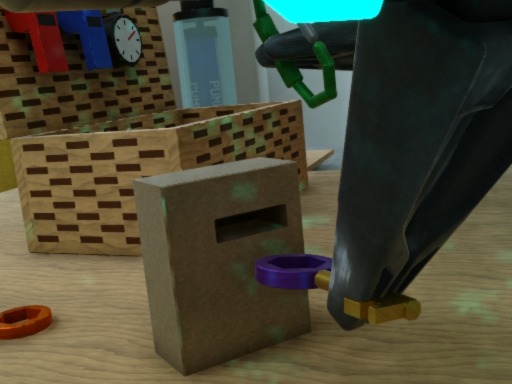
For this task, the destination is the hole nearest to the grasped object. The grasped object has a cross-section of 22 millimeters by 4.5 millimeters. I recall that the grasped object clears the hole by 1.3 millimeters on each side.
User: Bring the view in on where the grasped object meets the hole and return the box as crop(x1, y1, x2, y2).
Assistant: crop(110, 94, 400, 384)
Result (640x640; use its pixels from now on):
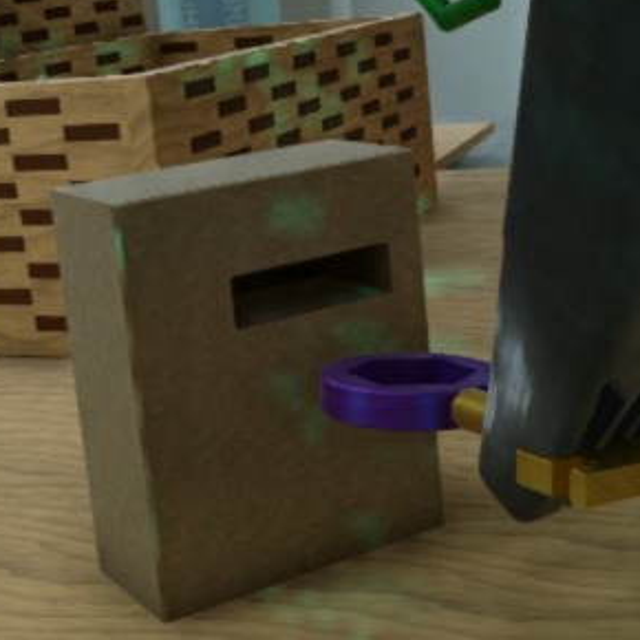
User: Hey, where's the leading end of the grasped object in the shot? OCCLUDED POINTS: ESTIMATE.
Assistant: [361, 372]
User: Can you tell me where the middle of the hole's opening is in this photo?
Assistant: [314, 284]
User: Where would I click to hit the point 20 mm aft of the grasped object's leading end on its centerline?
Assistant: [457, 405]
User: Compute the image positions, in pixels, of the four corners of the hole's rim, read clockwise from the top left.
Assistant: [229, 277], [387, 241], [392, 292], [235, 330]
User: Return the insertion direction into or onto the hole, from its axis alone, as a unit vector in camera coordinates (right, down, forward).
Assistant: [-0.52, -0.11, 0.85]
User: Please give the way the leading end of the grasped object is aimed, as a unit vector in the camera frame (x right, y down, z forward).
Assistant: [-0.53, -0.09, 0.85]
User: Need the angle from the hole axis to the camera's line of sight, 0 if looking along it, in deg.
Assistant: 32.4 degrees
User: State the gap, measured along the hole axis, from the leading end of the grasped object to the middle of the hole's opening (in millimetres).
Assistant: 12.6 mm
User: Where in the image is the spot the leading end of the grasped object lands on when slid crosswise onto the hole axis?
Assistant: [365, 299]
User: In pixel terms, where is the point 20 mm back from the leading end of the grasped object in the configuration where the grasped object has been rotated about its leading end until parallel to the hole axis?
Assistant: [456, 407]
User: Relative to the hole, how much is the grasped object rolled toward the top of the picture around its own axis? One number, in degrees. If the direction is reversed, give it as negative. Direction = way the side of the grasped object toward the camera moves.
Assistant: 6.6
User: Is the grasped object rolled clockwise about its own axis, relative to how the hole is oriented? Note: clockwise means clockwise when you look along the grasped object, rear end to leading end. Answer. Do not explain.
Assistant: Yes
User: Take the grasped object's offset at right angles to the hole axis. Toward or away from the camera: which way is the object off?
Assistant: Away from the camera
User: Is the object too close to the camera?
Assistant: No.
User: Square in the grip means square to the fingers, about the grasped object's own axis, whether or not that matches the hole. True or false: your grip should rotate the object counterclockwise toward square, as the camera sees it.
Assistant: True
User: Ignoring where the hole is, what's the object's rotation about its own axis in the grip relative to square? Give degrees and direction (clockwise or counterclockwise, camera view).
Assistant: 7.0° clockwise
